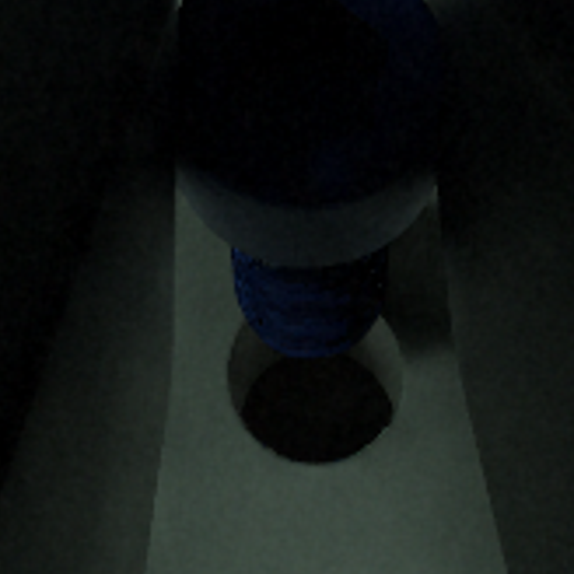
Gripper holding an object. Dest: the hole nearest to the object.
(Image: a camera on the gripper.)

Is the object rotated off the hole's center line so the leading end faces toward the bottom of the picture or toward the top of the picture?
Down
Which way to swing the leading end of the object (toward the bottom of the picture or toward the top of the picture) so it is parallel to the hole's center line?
Up
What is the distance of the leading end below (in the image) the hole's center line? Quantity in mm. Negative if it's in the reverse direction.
-4
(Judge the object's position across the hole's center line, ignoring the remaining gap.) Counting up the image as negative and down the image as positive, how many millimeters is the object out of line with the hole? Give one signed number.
-4 mm
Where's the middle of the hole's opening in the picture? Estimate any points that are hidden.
(315, 373)
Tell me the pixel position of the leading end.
(310, 282)
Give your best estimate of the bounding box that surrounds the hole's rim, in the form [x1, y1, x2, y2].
[230, 287, 401, 460]
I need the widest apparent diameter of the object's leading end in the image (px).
155 px
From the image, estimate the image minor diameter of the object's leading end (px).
148 px
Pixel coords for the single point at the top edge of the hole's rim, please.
(313, 286)
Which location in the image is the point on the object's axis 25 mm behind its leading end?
(305, 94)
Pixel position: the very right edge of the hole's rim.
(402, 371)
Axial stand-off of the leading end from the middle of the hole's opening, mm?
Hard to tell from nearly end-on: roughly 0 to 11 mm. A look from the side would settle it.
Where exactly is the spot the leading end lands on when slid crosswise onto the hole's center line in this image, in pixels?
(315, 355)
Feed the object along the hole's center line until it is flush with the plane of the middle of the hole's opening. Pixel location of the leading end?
(311, 302)
